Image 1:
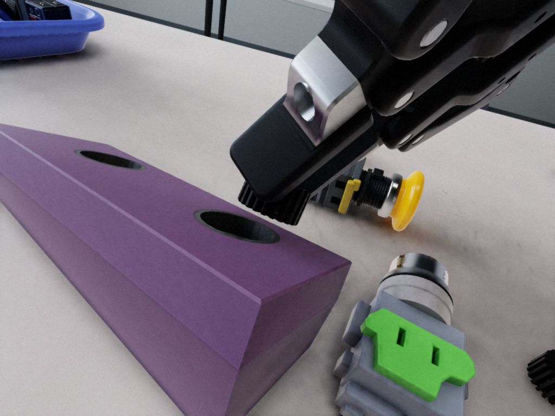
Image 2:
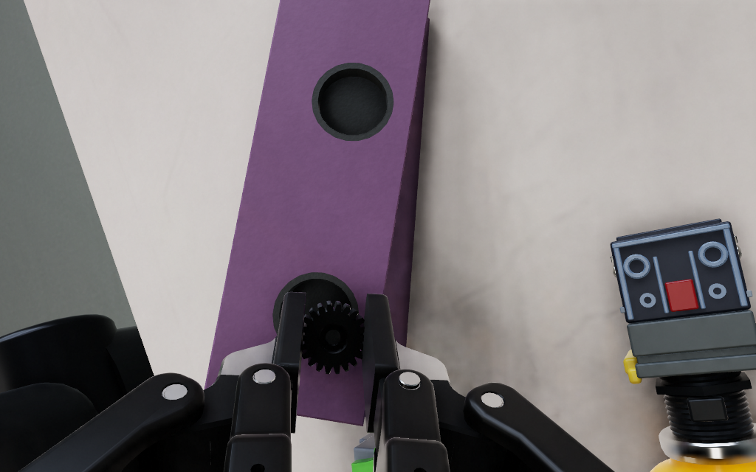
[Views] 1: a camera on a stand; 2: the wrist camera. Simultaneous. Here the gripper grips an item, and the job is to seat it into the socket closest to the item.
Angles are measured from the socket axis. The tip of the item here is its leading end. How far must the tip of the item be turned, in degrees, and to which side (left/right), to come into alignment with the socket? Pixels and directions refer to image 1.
5.8 degrees, right
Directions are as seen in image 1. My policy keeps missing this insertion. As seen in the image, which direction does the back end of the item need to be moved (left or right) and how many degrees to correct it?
Left, 5.8 degrees
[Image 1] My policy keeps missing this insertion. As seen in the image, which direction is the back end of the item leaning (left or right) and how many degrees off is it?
Right, 5.8 degrees
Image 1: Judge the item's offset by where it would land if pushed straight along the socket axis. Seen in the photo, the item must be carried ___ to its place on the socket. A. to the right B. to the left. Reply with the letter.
B
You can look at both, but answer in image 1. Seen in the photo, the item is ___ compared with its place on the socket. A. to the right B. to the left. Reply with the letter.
A
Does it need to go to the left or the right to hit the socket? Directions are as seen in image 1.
left
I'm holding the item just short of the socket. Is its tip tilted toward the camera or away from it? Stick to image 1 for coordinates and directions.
Toward the camera.
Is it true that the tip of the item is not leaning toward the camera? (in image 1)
No
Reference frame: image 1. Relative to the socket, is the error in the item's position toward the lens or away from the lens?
Away from the lens
